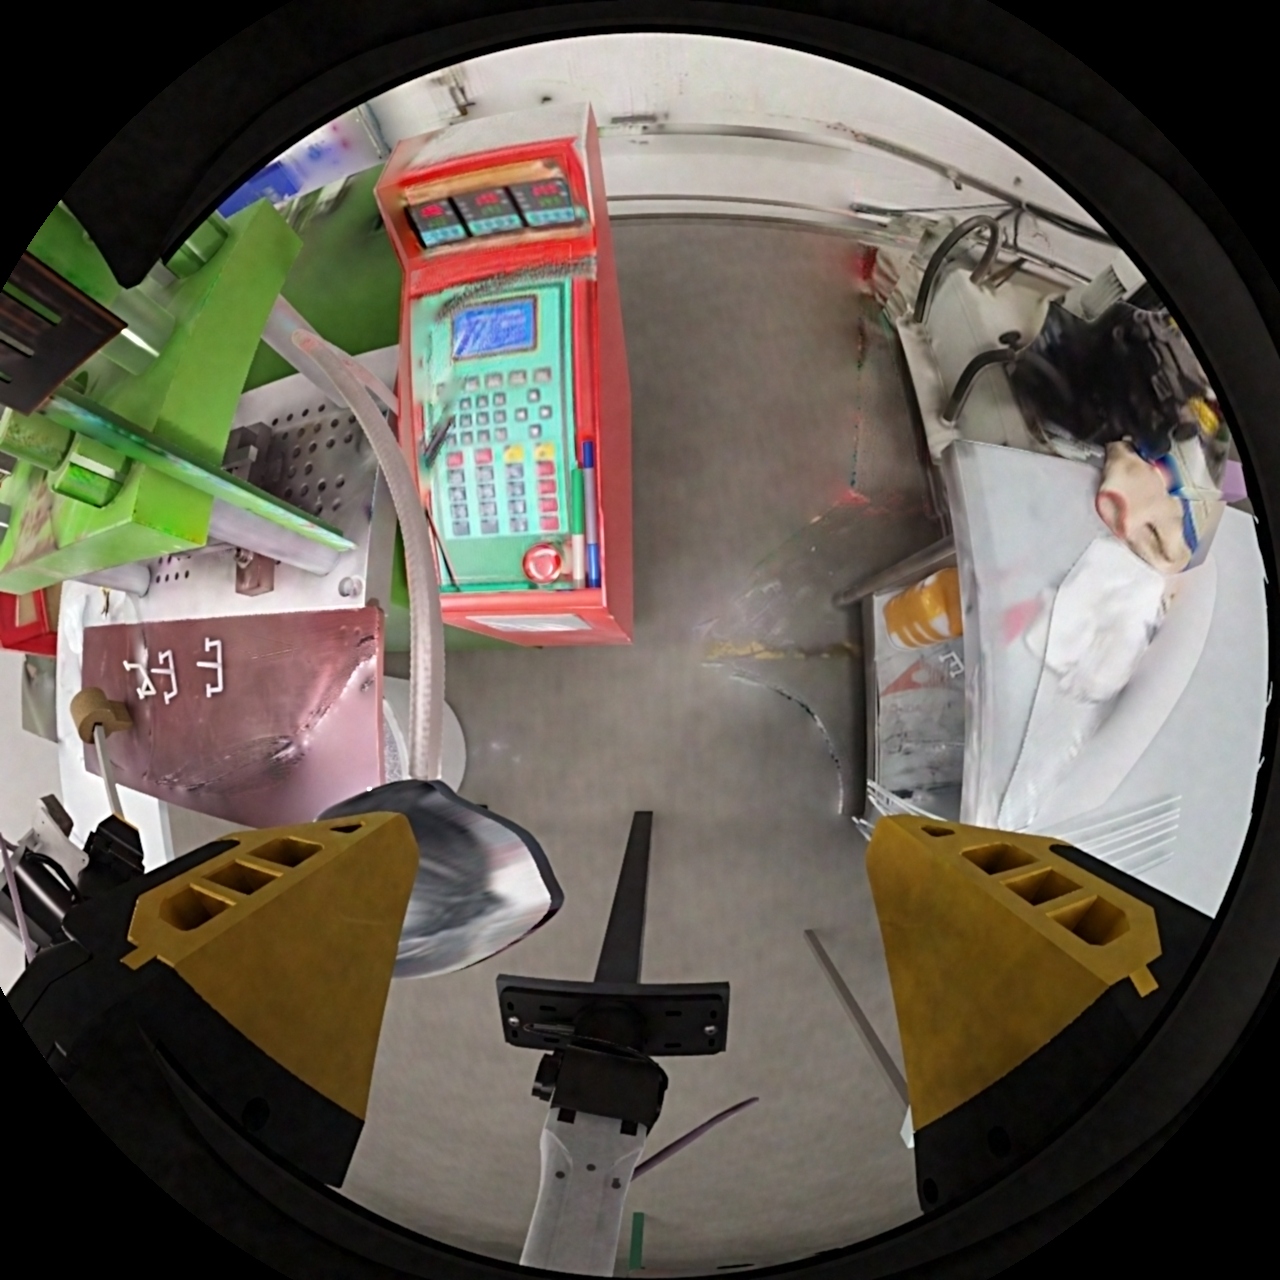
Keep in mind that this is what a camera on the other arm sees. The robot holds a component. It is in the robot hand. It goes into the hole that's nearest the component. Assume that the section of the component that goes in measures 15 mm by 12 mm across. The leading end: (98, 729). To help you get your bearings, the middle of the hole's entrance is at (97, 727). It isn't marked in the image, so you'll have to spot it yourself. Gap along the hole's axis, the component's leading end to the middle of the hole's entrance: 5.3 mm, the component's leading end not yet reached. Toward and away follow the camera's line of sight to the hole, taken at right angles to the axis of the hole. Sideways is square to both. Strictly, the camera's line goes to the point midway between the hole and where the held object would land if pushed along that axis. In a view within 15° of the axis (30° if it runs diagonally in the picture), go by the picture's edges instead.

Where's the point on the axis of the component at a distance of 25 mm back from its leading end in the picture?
(100, 743)
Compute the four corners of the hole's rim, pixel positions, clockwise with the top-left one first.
(94, 722), (102, 722), (100, 731), (91, 732)
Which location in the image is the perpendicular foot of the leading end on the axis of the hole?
(98, 730)
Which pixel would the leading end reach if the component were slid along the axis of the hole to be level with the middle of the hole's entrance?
(97, 726)
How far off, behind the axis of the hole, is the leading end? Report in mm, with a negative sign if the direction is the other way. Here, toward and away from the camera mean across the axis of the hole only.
0
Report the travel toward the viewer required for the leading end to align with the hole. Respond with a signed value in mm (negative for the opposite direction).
0
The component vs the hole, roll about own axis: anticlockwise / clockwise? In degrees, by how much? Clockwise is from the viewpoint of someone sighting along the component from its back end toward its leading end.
Can't tell exactly from this view: probably between 7° clockwise and 25° anticlockwise. A closer look or another angle would help.
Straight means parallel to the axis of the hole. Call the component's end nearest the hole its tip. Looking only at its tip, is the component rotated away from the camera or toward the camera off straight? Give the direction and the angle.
Away from the camera, 9°
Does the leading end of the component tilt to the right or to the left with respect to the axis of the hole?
right
